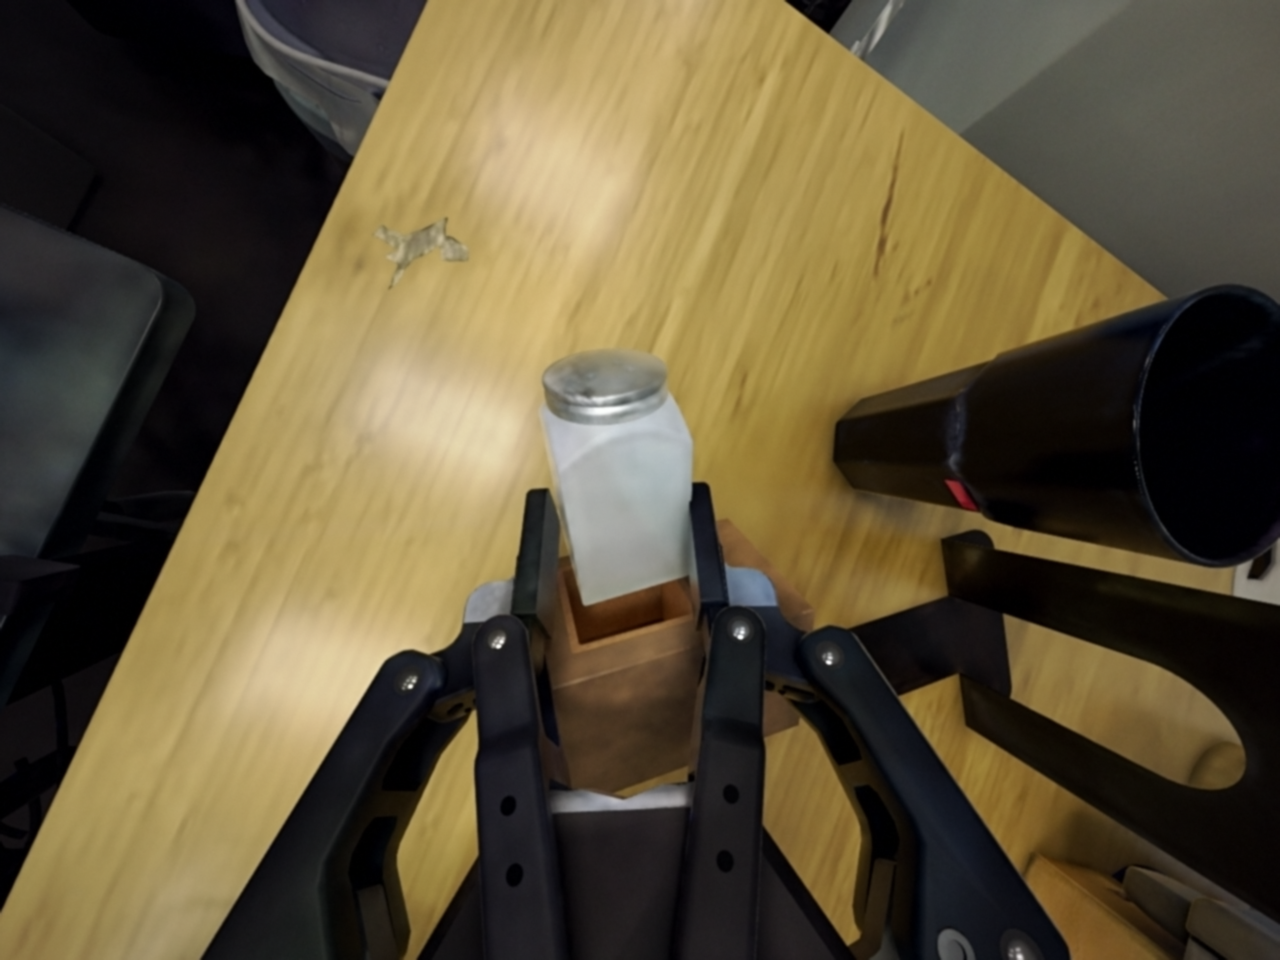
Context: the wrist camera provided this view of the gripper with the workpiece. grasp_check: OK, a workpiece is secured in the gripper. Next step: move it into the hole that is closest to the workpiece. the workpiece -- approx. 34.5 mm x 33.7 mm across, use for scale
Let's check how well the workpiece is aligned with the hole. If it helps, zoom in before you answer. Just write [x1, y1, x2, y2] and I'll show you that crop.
[420, 260, 870, 710]
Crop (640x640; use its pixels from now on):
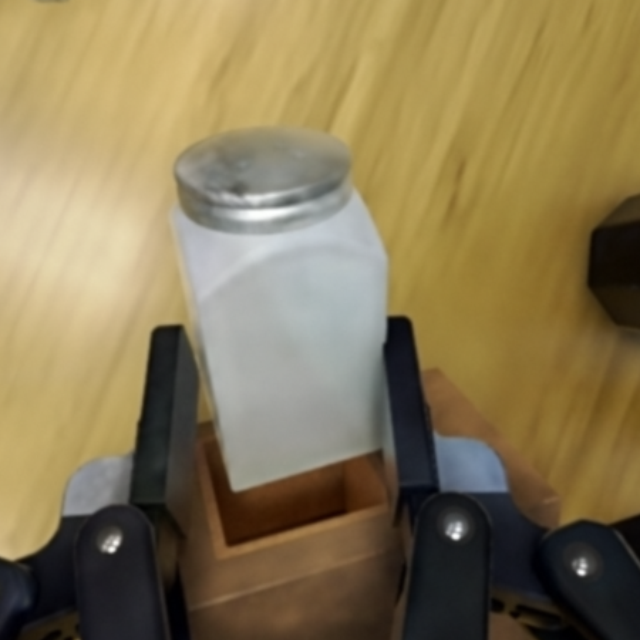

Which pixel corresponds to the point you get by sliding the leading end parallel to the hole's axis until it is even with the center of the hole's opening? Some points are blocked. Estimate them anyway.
[291, 449]

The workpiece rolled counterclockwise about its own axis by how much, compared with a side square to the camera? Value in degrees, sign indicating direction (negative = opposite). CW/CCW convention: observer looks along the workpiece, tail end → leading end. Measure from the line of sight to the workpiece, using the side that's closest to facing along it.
13

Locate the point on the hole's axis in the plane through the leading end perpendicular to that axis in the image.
[286, 438]

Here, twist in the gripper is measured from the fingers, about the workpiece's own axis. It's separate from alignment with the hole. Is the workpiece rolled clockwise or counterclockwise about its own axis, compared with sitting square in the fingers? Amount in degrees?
17° counterclockwise

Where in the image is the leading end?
[288, 418]

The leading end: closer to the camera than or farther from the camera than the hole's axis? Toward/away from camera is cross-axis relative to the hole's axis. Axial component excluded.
Farther

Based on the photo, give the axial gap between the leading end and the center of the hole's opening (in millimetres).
9.2

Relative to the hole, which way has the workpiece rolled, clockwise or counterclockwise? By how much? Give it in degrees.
1° counterclockwise

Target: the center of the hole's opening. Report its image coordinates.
[290, 470]

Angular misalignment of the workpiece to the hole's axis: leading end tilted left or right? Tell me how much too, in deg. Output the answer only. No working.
1° left

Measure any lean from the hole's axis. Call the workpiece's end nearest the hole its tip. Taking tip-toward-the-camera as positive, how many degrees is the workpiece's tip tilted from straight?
-9 degrees

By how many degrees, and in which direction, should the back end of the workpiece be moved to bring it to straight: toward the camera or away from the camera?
9°, away from the camera

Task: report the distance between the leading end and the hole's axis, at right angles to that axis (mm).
7.5
